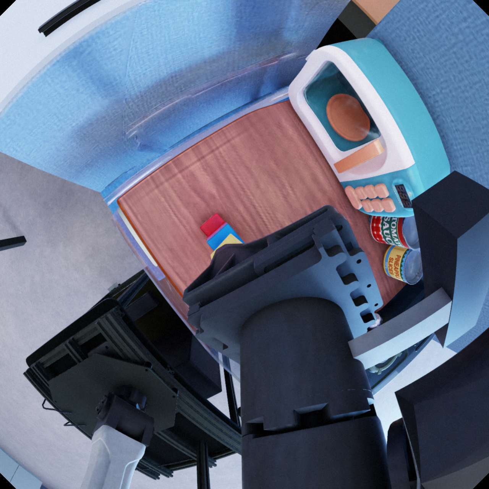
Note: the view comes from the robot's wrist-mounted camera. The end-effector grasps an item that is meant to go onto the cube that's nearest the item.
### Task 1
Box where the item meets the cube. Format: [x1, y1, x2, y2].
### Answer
[200, 210, 300, 310]
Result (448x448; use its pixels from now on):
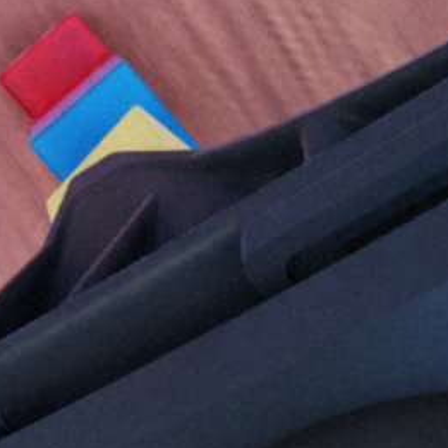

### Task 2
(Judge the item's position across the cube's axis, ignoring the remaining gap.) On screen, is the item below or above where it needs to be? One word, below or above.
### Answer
below

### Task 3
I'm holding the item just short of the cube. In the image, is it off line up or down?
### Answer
down

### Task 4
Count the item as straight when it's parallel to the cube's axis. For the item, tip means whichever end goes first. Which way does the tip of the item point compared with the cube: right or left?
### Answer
Left

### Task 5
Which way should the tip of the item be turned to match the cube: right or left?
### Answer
Right

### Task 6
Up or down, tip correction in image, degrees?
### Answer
Down 14.2°

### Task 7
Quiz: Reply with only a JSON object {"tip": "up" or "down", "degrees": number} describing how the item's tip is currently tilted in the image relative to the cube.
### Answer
{"tip": "up", "degrees": 14.2}

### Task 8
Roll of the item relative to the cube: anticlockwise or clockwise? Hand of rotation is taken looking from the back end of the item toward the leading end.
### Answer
anticlockwise

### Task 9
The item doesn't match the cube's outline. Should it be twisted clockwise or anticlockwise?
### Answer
clockwise

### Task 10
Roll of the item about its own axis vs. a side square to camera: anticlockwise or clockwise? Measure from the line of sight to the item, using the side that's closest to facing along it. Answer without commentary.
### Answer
anticlockwise
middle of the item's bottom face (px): (141, 193)
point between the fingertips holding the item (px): (142, 214)
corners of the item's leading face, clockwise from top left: (134, 101), (234, 183), (147, 277), (43, 202)
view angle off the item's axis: 27.5°
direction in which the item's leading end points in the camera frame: [-0.27, -0.38, 0.89]
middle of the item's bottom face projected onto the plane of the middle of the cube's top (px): (136, 184)
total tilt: 16.0°
